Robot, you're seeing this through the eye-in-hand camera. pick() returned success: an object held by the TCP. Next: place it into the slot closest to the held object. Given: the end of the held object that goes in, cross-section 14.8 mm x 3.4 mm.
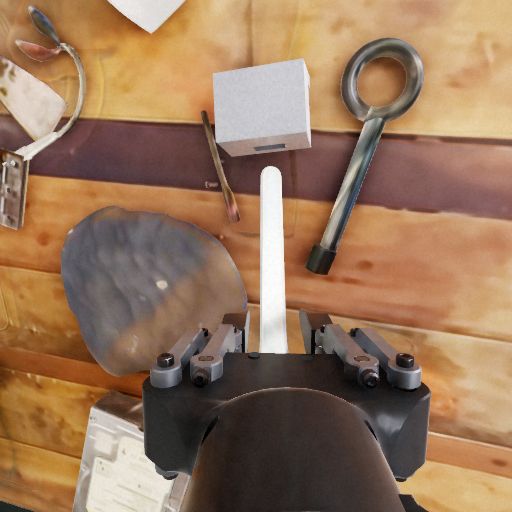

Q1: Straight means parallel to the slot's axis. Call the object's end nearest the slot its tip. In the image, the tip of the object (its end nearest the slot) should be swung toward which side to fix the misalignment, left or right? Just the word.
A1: left
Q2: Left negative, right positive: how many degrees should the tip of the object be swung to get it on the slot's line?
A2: -2°
